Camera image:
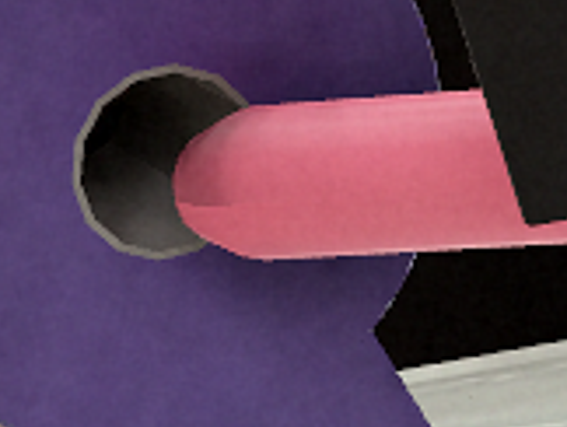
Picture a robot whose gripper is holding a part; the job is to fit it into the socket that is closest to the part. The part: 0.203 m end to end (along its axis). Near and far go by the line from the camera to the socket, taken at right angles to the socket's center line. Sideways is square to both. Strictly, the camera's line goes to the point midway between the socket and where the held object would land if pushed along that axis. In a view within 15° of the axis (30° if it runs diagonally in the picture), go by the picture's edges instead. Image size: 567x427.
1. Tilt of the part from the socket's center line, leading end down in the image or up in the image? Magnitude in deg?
down, 22 deg
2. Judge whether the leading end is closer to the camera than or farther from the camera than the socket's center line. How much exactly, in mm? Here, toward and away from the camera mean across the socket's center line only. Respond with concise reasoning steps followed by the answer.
Leading end at [212, 185], socket at [168, 162]
Gap along the axis ≈ 1.4 mm
Pushed straight in, it lands at [203, 180]
Its miss has a component of 40.2 px farther from the camera
Scale that way ≈ 13.68 px/mm
Offset = 40.2 / 13.68 = 2.9 mm
Final answer: farther, 2.9 mm
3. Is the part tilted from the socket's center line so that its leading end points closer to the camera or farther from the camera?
closer
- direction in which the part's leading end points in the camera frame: [-0.75, 0.03, 0.66]
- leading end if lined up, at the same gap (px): [176, 167]
